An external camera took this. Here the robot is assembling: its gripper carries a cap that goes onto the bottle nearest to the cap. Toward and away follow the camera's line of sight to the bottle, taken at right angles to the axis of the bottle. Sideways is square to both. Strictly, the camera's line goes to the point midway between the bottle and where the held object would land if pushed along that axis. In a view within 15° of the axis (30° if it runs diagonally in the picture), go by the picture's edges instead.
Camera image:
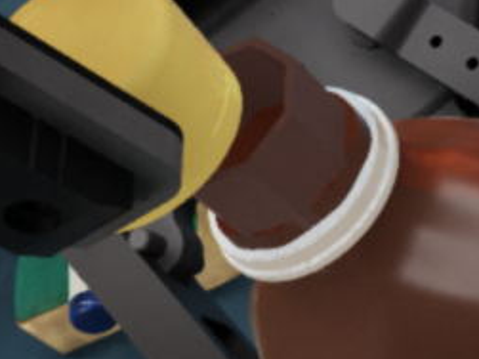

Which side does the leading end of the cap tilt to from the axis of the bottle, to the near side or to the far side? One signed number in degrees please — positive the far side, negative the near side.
4
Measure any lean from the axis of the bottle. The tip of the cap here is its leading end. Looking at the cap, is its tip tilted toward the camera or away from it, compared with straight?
away
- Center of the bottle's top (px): (222, 111)
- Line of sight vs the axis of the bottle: 50°
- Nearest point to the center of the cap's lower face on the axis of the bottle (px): (185, 77)
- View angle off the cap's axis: 48°
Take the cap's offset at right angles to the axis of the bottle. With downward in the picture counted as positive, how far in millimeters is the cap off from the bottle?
+10.0 mm
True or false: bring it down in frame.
False
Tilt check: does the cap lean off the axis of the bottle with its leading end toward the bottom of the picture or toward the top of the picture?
Down
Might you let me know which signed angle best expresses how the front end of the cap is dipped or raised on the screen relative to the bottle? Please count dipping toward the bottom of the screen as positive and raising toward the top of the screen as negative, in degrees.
+5°
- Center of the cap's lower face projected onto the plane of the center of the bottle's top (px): (182, 174)
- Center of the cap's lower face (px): (143, 141)
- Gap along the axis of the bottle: 8.7 mm
